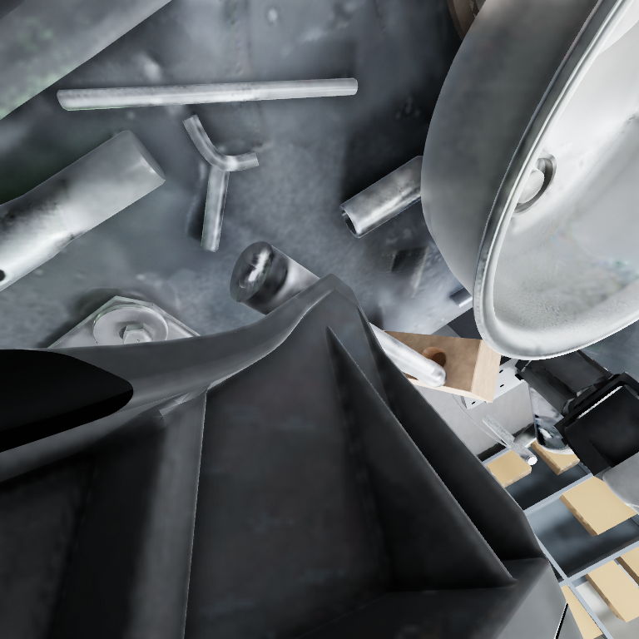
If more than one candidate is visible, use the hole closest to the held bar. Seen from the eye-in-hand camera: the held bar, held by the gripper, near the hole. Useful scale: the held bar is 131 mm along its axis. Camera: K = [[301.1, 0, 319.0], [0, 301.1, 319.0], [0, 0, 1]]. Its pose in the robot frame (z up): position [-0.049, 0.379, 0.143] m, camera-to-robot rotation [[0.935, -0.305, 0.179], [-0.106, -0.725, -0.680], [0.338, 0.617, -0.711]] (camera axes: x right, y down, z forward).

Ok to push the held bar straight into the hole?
No. Swing the held bar's back end 4.6° farther from the camera, pivoting on its leading end. Shift the held bar 8.1 mm up in the image and 7.3 mm farther from the camera. Then push it straight in.
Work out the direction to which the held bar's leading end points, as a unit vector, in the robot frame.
[0.62, -0.78, -0.06]
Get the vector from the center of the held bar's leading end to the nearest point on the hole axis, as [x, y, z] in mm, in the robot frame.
[3.6, 3.2, -9.7]
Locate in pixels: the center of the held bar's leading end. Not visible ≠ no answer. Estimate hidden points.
(434, 375)
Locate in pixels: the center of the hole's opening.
(433, 358)
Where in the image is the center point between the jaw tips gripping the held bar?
(314, 297)
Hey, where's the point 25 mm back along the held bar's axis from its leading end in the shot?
(416, 364)
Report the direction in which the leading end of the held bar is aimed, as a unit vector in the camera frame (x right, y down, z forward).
[0.64, 0.34, 0.69]
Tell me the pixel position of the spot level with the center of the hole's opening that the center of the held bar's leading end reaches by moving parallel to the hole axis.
(437, 376)
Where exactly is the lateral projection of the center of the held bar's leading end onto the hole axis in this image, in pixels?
(430, 357)
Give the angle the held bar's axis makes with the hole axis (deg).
5.0
